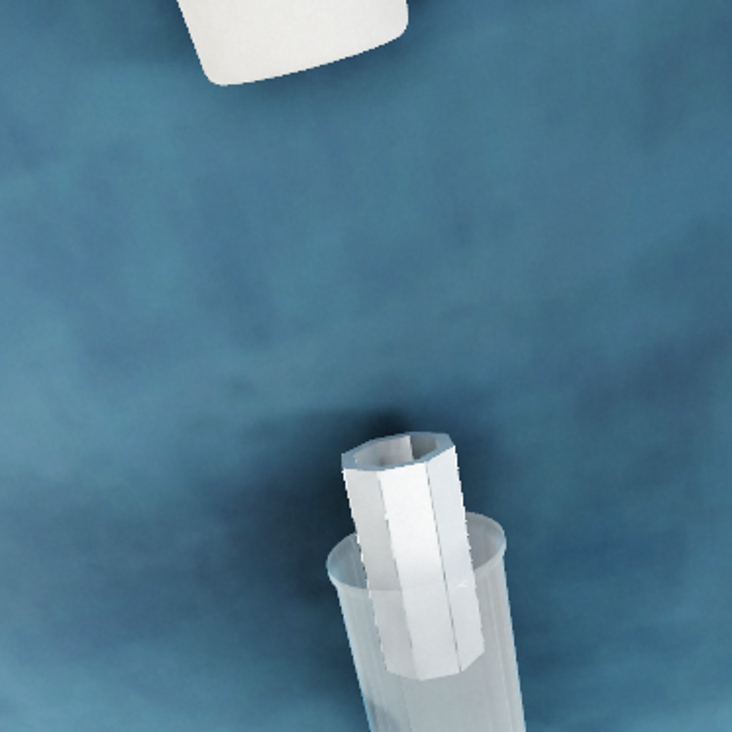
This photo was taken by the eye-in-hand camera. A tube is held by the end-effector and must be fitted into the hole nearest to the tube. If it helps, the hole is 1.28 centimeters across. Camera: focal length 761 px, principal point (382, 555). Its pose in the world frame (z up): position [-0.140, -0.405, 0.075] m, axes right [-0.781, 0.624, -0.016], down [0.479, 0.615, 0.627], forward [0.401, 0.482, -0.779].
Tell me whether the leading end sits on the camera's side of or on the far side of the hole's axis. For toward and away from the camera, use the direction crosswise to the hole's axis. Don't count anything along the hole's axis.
Far side

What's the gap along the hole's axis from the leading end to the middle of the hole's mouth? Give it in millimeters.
35 mm

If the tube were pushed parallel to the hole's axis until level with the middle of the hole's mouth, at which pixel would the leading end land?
(301, 54)

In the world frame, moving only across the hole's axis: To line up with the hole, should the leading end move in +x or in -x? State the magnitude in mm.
-x, 1 mm

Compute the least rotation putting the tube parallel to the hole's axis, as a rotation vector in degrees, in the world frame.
[-12, 6, 1]

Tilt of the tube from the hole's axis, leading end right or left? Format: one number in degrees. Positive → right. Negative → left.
3

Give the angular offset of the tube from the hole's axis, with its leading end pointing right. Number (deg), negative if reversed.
3

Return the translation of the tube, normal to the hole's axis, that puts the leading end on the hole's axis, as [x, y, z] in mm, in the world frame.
[-0.8, 0.4, 3.6]

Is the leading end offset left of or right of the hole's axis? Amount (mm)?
0 mm

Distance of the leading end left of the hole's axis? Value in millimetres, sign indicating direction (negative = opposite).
0

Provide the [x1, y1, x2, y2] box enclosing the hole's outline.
[221, 32, 396, 83]

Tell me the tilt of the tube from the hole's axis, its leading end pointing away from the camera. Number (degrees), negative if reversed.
13

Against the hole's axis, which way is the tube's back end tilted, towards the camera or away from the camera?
Towards

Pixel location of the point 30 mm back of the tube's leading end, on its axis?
(440, 688)

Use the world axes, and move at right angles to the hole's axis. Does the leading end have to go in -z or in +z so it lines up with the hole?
+z

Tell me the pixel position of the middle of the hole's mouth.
(308, 57)

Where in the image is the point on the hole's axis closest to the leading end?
(405, 467)

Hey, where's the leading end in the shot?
(396, 450)

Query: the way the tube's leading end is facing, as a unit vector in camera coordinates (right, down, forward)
[-0.18, -0.89, -0.41]
